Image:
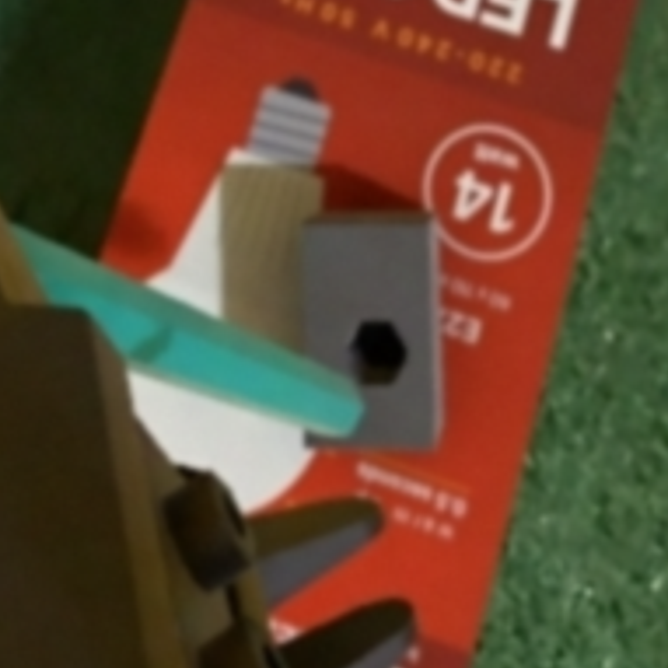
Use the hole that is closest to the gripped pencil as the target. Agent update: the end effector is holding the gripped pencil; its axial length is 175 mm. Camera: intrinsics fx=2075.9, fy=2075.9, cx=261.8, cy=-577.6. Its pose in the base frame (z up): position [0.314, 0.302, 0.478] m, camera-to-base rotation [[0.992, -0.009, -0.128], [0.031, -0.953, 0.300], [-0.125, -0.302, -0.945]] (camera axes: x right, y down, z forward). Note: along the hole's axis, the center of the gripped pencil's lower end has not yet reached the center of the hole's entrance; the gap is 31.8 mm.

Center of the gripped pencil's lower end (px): (336, 406)
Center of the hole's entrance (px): (375, 353)
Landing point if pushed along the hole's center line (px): (356, 374)
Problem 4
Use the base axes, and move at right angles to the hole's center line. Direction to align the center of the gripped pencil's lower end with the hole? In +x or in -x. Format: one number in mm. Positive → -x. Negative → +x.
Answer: -3
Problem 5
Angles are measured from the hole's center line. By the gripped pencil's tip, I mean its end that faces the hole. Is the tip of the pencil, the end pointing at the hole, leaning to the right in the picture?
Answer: Yes
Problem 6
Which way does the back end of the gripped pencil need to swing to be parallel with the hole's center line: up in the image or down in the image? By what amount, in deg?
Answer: 11.8° down
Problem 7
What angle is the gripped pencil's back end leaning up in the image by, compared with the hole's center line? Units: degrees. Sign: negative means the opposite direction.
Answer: 11.8
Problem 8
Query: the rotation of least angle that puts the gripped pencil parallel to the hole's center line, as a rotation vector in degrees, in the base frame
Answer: [12, 7, 0]
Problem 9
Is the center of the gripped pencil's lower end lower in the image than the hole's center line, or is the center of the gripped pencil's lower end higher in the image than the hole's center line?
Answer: Lower
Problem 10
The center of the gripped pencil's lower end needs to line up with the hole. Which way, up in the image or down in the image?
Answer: Up
